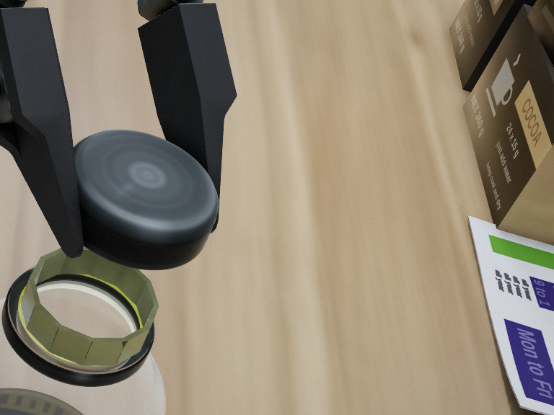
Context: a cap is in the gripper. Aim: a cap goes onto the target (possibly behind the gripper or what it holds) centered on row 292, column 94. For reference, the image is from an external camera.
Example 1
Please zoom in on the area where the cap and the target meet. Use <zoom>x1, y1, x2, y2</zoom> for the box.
<zoom>0, 130, 280, 410</zoom>
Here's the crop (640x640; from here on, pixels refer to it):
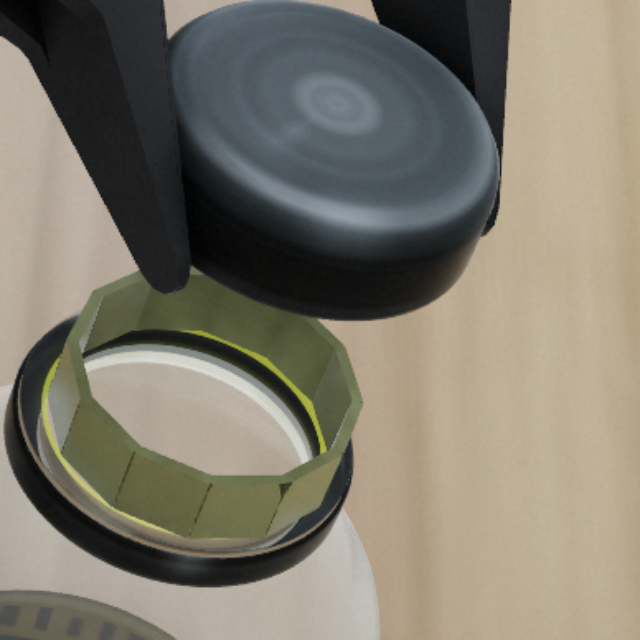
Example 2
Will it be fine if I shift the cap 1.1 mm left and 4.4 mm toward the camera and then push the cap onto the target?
Yes. It's already straight, so go ahead.
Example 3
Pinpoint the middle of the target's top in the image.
(216, 371)
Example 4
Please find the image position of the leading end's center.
(300, 191)
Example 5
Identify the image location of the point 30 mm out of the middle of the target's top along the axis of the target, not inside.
(291, 187)
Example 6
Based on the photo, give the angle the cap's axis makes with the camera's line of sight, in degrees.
51 deg
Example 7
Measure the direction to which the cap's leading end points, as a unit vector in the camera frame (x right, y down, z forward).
[-0.38, 0.72, 0.59]
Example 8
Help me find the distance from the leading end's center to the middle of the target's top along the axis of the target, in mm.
26.3 mm
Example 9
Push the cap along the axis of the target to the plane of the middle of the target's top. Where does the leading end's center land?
(235, 350)
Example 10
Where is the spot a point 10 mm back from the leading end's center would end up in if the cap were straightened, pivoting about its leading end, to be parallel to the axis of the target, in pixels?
(326, 126)
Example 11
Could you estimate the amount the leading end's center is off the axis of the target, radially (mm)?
4.5 mm
